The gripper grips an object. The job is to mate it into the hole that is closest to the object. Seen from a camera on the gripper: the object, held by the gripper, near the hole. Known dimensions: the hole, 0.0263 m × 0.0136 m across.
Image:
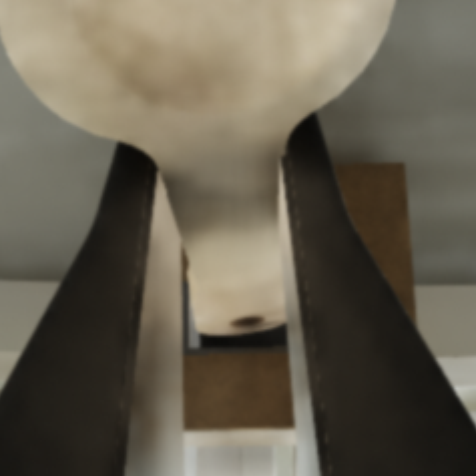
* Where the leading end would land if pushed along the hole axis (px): [247, 319]
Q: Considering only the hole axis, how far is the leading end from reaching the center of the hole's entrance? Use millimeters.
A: Unclear when looking along the axis: roughly 0 to 16 mm. A side view would settle it.
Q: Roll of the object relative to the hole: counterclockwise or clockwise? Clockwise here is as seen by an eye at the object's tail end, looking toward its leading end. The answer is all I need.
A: Counterclockwise
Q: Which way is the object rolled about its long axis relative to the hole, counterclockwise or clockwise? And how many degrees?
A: 8° counterclockwise
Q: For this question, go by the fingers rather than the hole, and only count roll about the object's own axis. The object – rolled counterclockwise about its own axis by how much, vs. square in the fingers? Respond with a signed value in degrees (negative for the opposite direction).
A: 7
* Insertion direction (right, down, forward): [0.01, 0.40, 0.92]
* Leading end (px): [246, 314]
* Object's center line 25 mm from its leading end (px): [240, 283]
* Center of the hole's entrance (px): [249, 316]
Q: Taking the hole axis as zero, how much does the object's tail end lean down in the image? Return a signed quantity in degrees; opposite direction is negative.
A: 0
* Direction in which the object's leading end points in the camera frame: [0.02, 0.41, 0.91]
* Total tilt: 1°
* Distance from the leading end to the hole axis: 1.0 mm
